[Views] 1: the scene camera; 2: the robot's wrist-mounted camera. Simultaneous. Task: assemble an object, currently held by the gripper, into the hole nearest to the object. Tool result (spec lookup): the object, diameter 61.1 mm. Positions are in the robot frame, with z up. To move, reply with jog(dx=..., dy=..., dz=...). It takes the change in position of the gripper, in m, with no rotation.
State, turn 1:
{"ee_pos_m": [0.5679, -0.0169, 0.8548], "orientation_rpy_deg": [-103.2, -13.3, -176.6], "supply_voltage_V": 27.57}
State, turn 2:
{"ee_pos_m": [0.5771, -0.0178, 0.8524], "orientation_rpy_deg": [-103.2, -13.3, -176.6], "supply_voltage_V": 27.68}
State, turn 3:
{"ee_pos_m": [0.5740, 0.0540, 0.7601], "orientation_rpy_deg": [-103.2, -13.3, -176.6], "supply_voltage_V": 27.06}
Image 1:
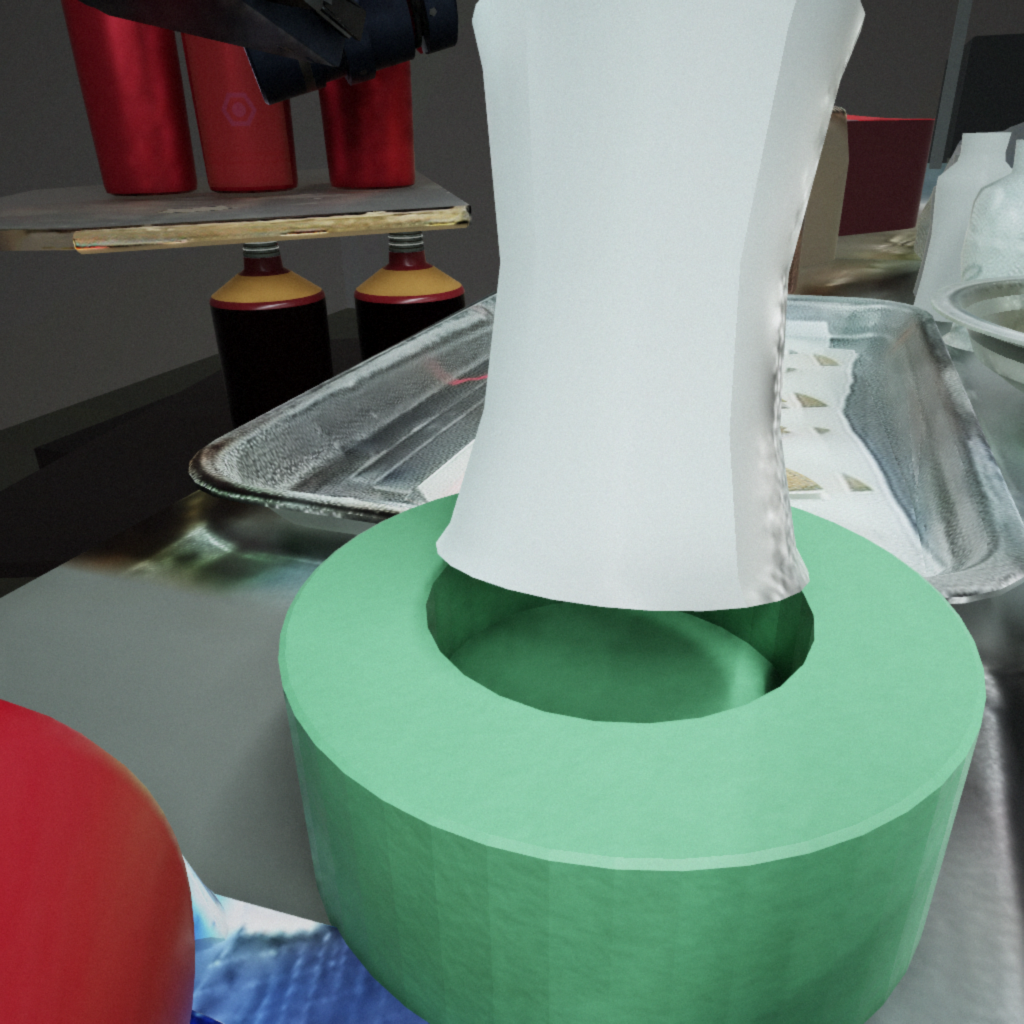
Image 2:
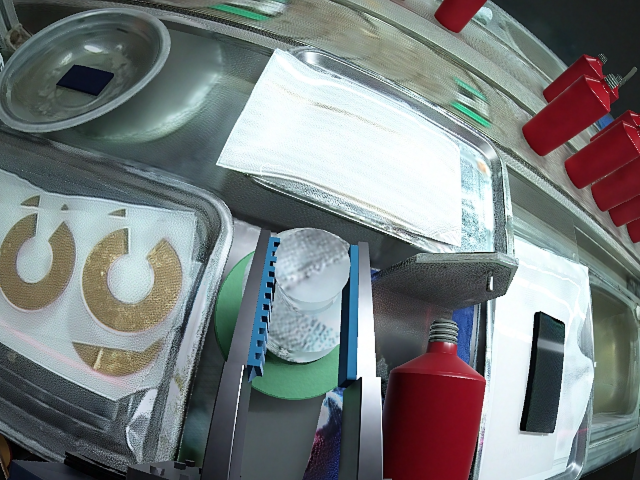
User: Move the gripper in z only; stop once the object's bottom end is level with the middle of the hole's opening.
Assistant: jog(dx=0.0000, dy=0.0000, dz=-0.0093)
